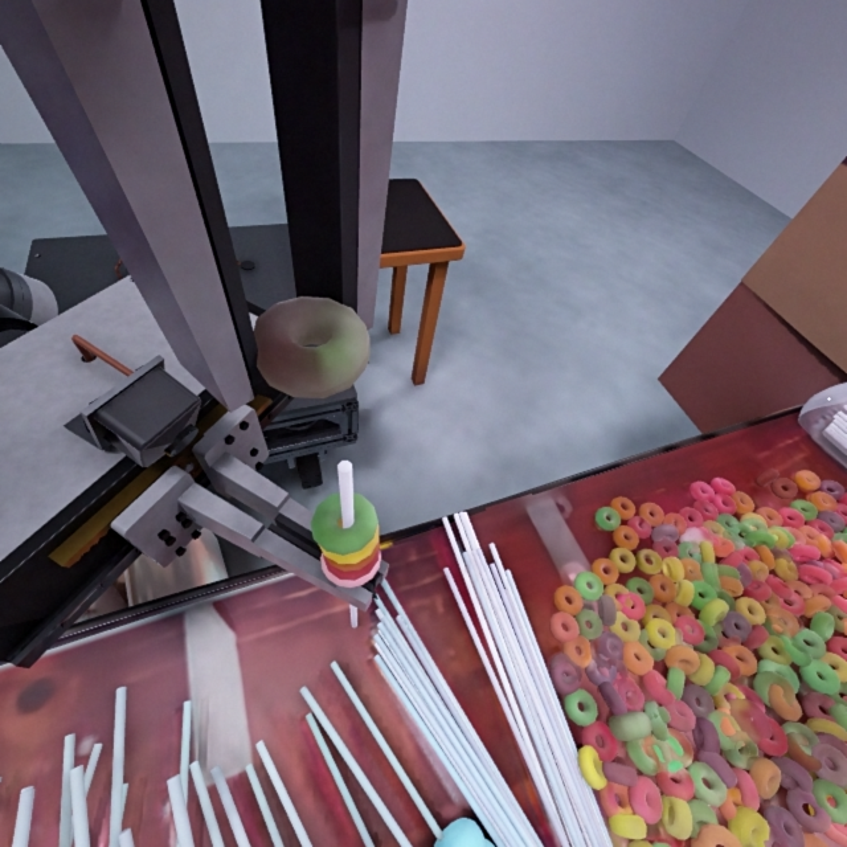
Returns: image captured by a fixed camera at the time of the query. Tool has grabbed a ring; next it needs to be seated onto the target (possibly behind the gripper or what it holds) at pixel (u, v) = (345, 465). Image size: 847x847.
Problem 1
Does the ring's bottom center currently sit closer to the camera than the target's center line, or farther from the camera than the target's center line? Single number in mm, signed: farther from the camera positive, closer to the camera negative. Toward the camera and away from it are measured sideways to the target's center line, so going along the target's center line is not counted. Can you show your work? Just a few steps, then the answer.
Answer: Bottom at (313, 363), target at (345, 465)
Gap along the axis ≈ 29.1 mm
Pushed straight on, it lands at (323, 455)
Its miss has a component of 11.8 px farther from the camera
Scale that way ≈ 3.93 px/mm
Offset = 11.8 / 3.93 = 3.0 mm
Final answer: 3.0

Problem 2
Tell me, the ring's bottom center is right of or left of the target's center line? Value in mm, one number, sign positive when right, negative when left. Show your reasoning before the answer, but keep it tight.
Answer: Bottom at (313, 363), target at (345, 465)
Gap along the axis ≈ 29.1 mm
Pushed straight on, it lands at (323, 455)
Its miss has a component of 20.5 px left
Scale that way ≈ 4.68 px/mm
Offset = 20.5 / 4.68 = 4.4 mm
Final answer: -4.4
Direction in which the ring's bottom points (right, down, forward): [-0.14, 0.59, 0.80]
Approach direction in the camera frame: [-0.13, 0.58, 0.80]
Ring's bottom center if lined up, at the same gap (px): (342, 375)
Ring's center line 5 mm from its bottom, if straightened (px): (311, 340)
